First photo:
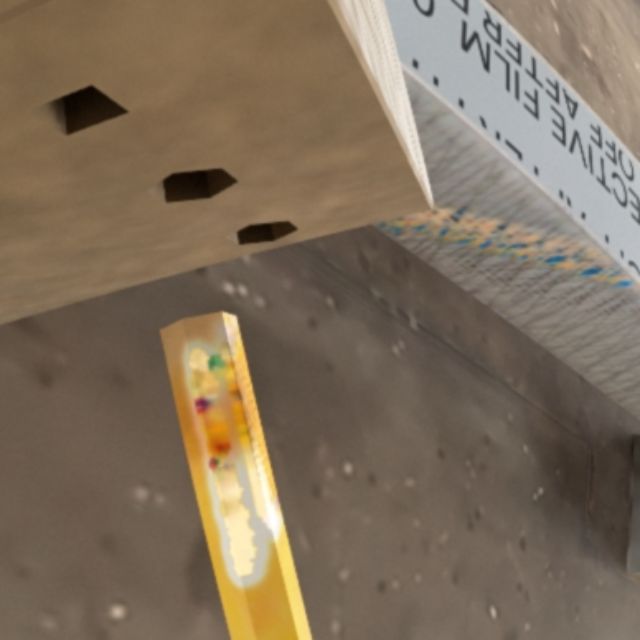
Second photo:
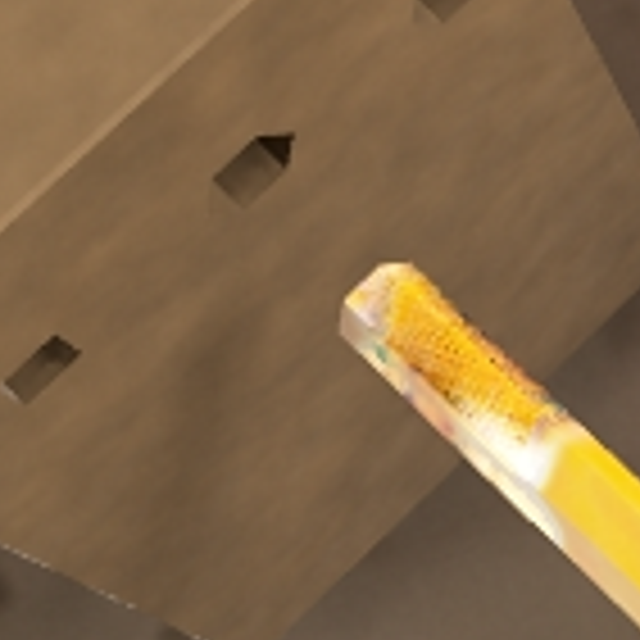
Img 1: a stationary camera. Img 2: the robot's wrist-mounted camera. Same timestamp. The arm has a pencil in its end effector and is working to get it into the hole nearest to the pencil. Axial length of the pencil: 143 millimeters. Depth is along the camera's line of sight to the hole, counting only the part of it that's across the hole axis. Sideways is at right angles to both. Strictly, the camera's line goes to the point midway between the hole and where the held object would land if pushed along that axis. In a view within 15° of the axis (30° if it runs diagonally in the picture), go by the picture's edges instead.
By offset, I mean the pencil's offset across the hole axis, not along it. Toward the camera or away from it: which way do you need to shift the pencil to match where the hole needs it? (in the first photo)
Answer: Toward

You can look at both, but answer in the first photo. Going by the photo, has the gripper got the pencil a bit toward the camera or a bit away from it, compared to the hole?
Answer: A bit away from the camera, 0.7 mm.

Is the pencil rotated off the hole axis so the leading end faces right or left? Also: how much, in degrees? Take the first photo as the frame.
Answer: left, 3°
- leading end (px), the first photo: (198, 322)
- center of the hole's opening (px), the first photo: (192, 186)
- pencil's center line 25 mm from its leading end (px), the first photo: (252, 559)
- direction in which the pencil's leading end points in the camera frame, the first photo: [-0.23, -0.97, 0.10]
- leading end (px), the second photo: (374, 297)
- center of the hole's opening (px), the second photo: (250, 174)
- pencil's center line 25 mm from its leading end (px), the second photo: (579, 495)
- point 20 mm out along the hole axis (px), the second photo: (410, 334)
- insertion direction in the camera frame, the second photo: [-0.72, -0.66, 0.22]
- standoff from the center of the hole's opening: 14.8 mm
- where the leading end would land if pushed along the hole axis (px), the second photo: (256, 180)
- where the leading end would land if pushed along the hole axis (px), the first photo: (178, 190)

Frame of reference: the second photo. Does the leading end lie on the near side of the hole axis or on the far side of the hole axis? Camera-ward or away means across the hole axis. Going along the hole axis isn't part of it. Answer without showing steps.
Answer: far side
